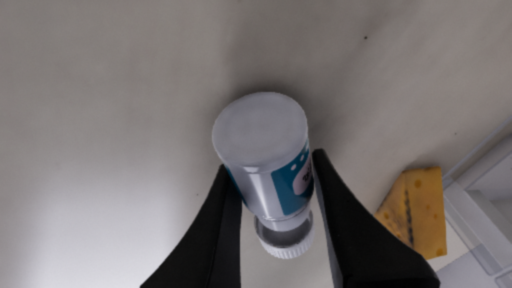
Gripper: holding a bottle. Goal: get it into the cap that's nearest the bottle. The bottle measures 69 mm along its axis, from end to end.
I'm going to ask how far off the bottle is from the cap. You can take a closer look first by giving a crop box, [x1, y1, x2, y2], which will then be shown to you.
[160, 70, 370, 280]
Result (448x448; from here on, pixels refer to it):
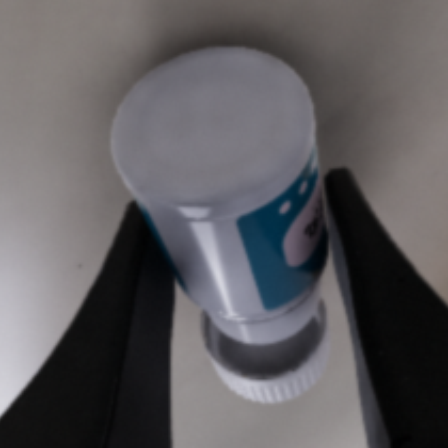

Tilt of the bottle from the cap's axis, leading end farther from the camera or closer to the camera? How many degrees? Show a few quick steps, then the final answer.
If it were straight, the bottle would be seen about 29° from end-on
It's seen about 28° from end-on
Its tail end leans 29 - 28 = 1° closer to the camera, so its leading end points farther from the camera
So: Farther, 1 degree
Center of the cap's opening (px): (262, 317)
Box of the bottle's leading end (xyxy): [203, 235, 321, 344]
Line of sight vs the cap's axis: 26 degrees
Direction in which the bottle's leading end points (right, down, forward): [0.21, 0.61, 0.76]
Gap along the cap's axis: 17.0 mm
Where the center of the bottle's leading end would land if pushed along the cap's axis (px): (269, 315)
